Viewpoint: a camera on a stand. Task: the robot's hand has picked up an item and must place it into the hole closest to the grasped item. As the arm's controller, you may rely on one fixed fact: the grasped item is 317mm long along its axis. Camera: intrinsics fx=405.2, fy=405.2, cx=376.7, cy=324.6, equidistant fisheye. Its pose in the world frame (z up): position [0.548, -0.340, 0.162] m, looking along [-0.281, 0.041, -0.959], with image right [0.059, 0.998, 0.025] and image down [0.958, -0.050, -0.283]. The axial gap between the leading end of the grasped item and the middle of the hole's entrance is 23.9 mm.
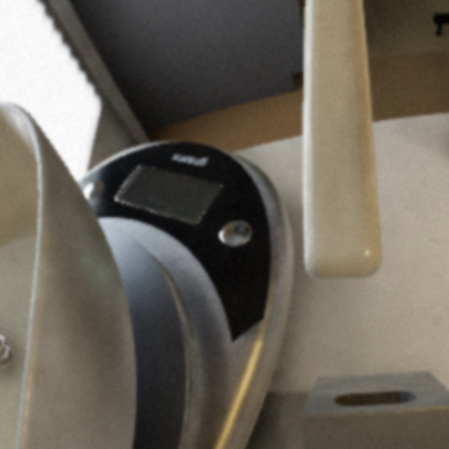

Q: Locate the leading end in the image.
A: (344, 278)
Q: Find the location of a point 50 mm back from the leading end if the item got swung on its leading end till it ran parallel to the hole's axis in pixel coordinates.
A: (337, 54)
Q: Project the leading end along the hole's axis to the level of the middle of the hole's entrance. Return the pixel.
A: (350, 399)
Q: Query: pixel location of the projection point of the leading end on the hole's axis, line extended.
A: (369, 277)
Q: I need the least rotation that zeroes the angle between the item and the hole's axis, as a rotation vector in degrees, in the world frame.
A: [0, 9, -1]
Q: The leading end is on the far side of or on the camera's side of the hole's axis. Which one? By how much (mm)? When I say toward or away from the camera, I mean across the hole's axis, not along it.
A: 0 mm
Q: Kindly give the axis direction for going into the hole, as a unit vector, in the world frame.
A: [0.94, 0.00, -0.35]
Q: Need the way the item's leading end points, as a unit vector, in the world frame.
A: [0.98, 0.02, -0.20]
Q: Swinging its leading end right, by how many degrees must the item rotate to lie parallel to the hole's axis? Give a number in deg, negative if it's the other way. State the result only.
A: -1
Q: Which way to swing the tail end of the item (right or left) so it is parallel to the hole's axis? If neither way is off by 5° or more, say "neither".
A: neither
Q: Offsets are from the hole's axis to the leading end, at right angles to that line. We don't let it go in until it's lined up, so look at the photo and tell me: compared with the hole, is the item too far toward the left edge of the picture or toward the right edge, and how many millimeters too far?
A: Toward the left edge, 5 mm
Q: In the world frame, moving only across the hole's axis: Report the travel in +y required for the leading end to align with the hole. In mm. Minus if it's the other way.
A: +5
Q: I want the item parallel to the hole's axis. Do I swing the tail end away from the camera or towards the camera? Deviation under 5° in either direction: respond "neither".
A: Towards
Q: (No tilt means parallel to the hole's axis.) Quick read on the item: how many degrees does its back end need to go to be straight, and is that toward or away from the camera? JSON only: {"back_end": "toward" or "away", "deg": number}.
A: {"back_end": "toward", "deg": 9}
